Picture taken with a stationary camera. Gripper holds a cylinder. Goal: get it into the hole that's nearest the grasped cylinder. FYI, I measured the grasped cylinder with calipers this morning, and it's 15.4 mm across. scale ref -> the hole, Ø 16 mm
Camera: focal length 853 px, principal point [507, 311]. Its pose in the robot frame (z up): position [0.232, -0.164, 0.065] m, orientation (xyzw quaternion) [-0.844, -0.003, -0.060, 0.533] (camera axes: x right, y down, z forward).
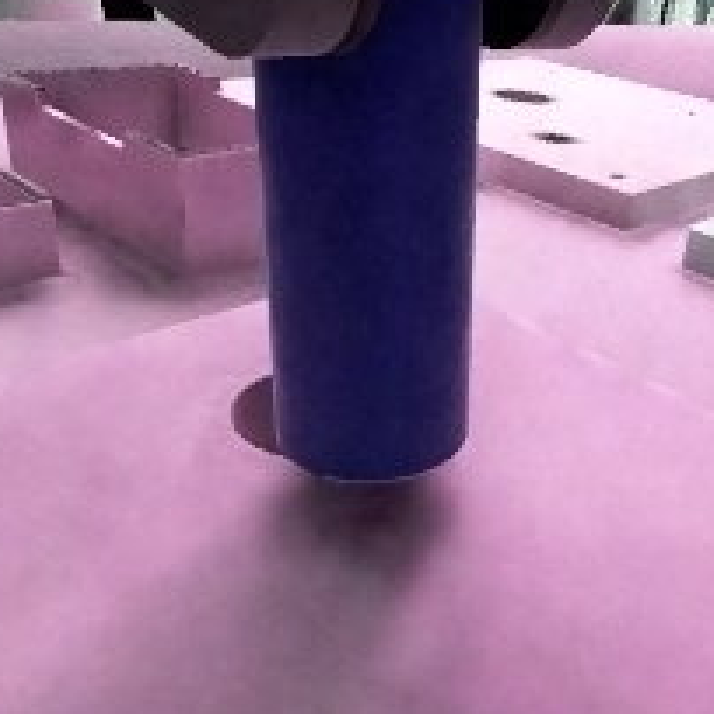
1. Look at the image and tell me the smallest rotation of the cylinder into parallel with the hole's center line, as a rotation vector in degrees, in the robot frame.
[3, 3, 0]
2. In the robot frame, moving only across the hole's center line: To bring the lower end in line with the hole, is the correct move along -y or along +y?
+y
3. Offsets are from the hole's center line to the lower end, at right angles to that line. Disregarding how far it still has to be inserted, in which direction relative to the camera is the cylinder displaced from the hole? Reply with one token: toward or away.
toward
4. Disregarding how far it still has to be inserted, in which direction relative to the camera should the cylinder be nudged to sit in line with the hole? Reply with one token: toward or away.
away
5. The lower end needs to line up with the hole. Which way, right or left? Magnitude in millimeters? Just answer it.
5 mm left
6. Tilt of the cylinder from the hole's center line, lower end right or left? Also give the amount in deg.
3 deg right
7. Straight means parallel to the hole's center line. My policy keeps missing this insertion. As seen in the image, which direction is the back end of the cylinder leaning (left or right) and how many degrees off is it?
Left, 3 degrees
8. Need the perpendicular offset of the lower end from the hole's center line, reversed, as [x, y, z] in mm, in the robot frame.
[-5.6, 10.3, 0.0]
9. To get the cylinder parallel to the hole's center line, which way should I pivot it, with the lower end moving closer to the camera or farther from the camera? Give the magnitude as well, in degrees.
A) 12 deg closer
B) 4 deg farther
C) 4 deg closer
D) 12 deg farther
B
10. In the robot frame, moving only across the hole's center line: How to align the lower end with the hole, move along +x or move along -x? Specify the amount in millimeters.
6 mm -x
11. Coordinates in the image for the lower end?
[374, 436]
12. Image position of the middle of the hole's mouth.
[321, 407]
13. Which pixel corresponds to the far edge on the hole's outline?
[325, 365]
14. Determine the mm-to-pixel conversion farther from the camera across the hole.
5.7
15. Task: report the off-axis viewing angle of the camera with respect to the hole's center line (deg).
58
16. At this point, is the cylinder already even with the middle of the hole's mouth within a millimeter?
no
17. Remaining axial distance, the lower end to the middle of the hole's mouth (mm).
4 mm
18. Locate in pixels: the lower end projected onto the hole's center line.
[322, 370]
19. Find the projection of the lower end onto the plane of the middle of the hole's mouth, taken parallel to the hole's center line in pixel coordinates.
[372, 477]
